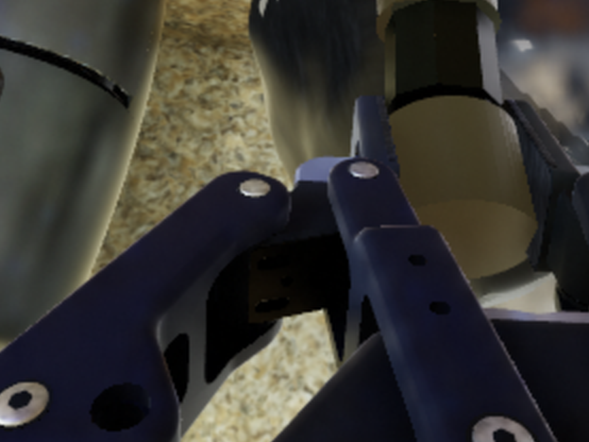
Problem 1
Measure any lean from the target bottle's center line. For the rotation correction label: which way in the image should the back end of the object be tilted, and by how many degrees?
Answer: Left, 3°
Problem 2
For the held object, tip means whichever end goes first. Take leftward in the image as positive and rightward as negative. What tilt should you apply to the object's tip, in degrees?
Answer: -3°
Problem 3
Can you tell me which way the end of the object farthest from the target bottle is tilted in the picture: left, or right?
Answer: Right
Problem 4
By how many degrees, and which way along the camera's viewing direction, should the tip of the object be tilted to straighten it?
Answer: 13° toward the camera
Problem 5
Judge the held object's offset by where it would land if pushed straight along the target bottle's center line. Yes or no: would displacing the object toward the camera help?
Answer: Yes
